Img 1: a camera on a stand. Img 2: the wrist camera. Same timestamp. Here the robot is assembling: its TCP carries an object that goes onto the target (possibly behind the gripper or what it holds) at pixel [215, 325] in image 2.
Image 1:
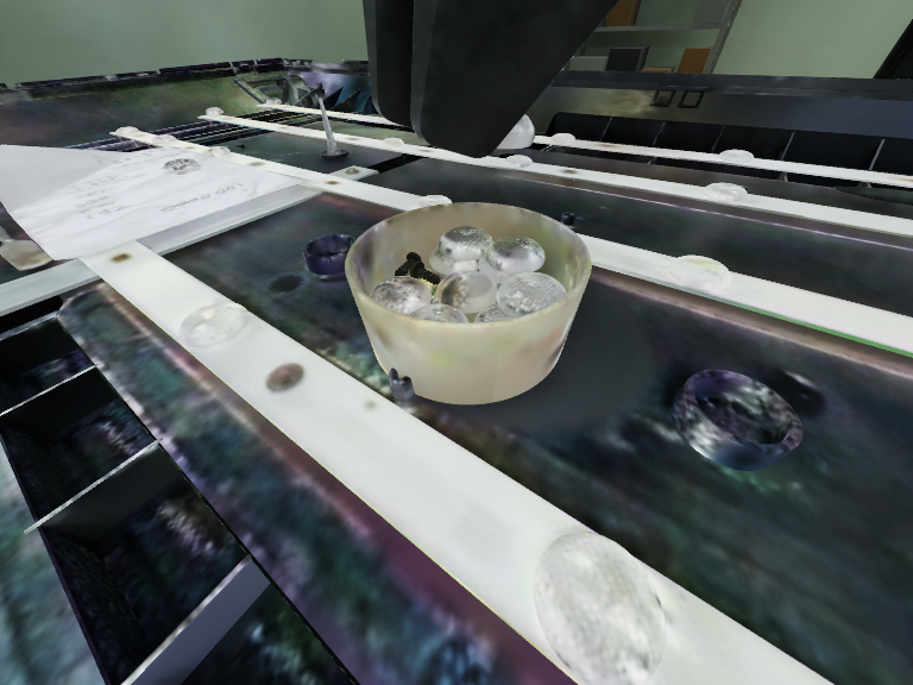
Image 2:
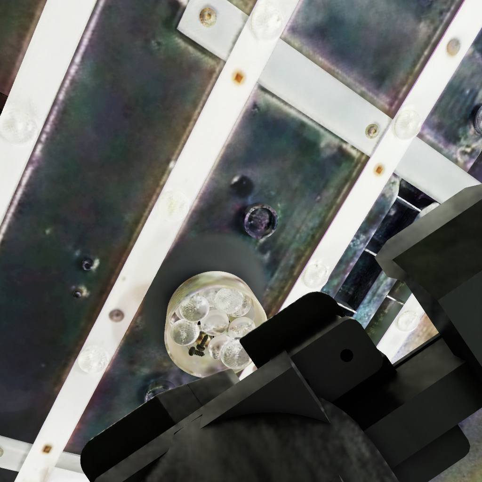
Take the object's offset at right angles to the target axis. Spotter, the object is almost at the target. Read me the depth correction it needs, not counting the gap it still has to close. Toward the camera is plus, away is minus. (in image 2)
-2.3 mm
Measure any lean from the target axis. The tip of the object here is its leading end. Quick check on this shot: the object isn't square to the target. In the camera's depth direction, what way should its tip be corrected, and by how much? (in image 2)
Toward the camera, 5.7°
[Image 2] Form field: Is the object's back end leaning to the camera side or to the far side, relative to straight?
The back end leans 5.7° to the camera side.
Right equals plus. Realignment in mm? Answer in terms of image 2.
-6.7 mm
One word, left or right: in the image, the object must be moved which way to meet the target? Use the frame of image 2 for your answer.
left
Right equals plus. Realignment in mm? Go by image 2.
-6.7 mm
